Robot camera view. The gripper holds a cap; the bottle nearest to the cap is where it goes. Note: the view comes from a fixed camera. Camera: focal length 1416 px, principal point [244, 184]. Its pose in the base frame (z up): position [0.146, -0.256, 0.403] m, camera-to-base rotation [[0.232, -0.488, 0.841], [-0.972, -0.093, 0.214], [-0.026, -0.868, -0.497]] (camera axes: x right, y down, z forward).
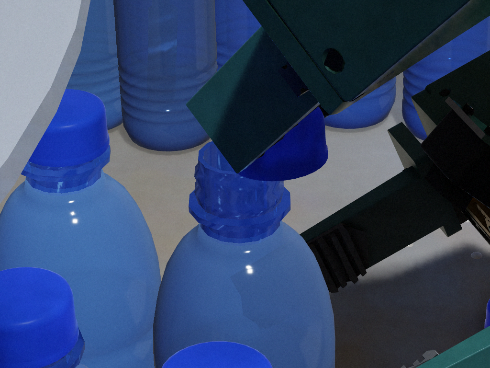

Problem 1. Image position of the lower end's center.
[278, 158]

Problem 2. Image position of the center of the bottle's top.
[238, 154]

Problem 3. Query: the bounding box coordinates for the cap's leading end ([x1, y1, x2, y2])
[229, 136, 328, 181]

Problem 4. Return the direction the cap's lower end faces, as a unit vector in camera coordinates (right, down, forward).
[0.08, 0.88, 0.46]

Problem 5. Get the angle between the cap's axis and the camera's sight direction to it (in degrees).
63

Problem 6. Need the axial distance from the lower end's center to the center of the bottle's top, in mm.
2.8

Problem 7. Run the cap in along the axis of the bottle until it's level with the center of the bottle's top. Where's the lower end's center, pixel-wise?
[278, 166]

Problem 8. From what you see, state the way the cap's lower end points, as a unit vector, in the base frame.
[-0.02, -0.06, -1.00]

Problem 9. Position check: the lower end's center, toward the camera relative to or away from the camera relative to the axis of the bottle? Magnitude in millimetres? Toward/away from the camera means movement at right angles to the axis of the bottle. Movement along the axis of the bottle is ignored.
8.0 mm toward

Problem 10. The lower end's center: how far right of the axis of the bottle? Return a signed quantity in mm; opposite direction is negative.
11.9

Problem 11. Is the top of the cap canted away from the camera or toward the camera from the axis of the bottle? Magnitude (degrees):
2° away

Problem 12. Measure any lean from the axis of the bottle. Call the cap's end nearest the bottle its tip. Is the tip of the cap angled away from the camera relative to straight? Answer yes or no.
no

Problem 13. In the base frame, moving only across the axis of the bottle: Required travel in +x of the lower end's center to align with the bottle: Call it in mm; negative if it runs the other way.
5.0

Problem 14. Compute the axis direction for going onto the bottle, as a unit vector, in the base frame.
[0.00, 0.00, -1.00]

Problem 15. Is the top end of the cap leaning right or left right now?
Left

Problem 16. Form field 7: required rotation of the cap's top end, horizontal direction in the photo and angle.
Right, 3°
